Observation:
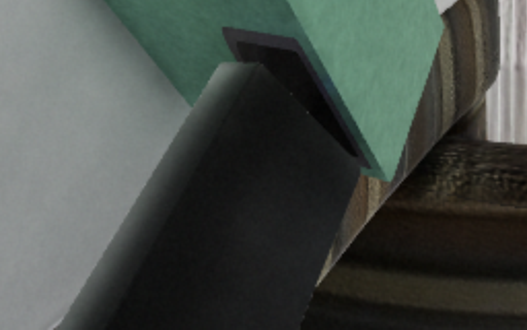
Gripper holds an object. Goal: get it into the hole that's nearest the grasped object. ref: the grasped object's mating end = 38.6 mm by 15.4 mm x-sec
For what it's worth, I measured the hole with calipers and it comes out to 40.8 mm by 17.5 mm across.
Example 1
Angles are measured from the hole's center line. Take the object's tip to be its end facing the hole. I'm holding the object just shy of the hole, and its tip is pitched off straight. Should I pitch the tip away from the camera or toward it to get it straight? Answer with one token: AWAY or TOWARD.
AWAY
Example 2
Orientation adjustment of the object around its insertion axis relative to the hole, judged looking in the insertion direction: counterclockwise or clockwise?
clockwise
